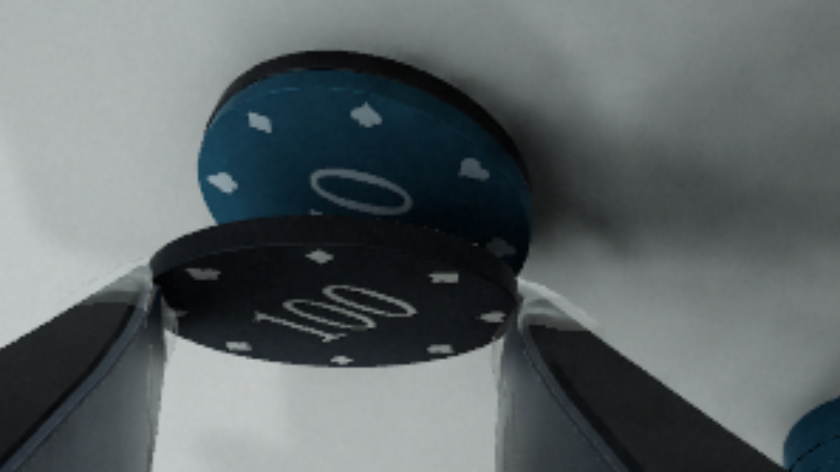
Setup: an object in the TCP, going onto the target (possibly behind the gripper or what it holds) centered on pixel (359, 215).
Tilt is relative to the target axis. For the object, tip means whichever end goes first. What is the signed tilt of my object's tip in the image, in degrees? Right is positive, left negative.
-16°
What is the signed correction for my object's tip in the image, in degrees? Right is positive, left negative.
16°
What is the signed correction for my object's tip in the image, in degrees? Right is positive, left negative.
16°
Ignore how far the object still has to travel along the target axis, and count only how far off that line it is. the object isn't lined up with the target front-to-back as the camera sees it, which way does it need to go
back, away from the camera
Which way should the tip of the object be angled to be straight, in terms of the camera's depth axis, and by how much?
Away from the camera, 13°
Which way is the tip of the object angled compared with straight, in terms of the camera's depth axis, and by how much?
Toward the camera, 13°
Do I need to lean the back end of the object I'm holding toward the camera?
Yes.
